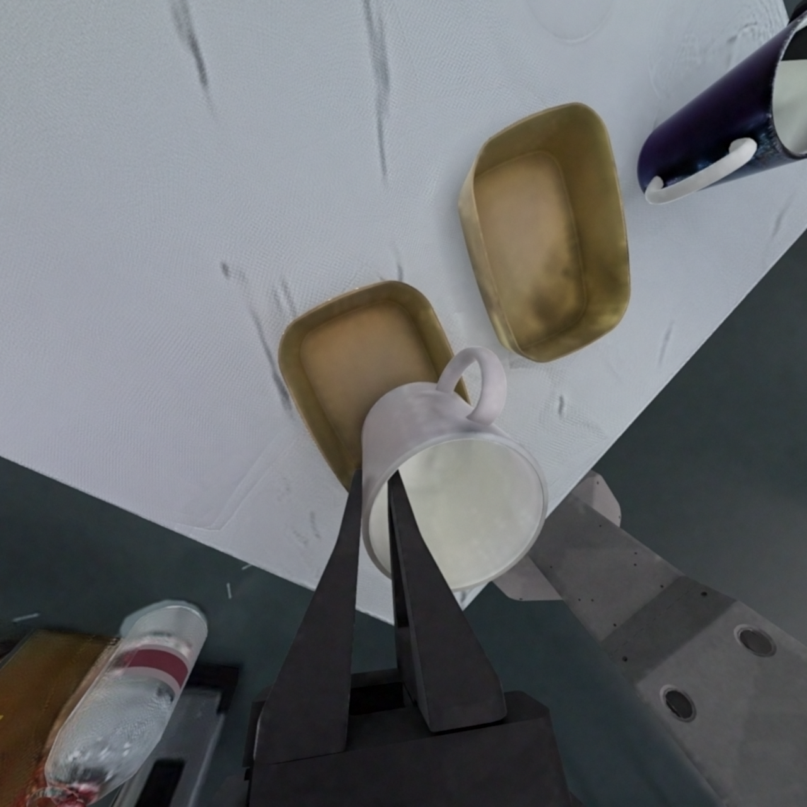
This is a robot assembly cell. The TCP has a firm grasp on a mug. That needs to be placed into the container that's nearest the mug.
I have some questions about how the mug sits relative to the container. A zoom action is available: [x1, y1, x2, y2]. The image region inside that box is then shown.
[70, 160, 570, 660]
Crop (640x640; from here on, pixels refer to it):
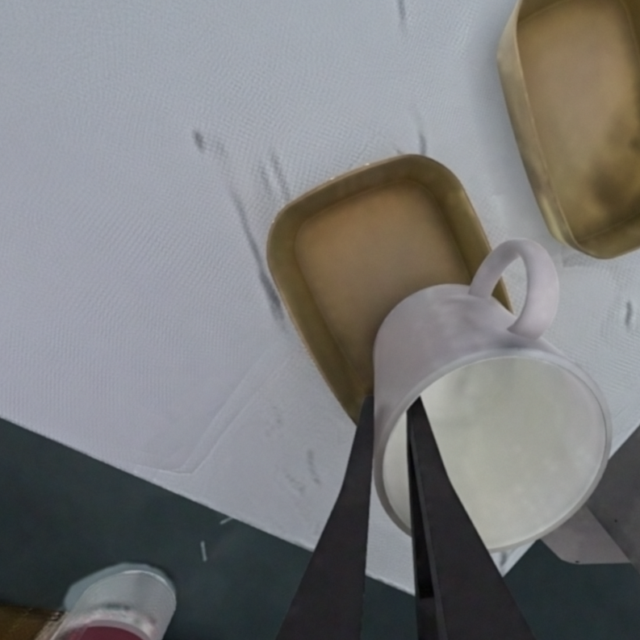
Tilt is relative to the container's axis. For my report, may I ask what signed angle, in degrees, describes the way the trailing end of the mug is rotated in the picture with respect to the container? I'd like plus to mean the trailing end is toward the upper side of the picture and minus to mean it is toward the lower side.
-2°
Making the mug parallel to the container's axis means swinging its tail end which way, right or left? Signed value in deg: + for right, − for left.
3
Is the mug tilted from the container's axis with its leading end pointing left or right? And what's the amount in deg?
3° right
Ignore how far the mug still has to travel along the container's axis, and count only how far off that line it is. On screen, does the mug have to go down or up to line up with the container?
Up
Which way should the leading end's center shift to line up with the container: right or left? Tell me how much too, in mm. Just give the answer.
19.7 mm left
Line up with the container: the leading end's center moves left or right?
Left
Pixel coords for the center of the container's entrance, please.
(410, 319)
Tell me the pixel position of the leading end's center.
(447, 355)
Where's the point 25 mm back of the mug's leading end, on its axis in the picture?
(456, 375)
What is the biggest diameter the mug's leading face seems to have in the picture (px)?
147
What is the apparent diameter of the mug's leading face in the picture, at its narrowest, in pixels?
132
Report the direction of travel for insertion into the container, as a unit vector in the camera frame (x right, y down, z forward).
[-0.20, -0.25, 0.95]
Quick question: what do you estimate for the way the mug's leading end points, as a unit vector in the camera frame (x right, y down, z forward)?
[-0.15, -0.30, 0.94]
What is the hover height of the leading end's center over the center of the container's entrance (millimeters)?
9.5
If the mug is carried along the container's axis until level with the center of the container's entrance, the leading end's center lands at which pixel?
(443, 349)
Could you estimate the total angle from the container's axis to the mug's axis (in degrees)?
4
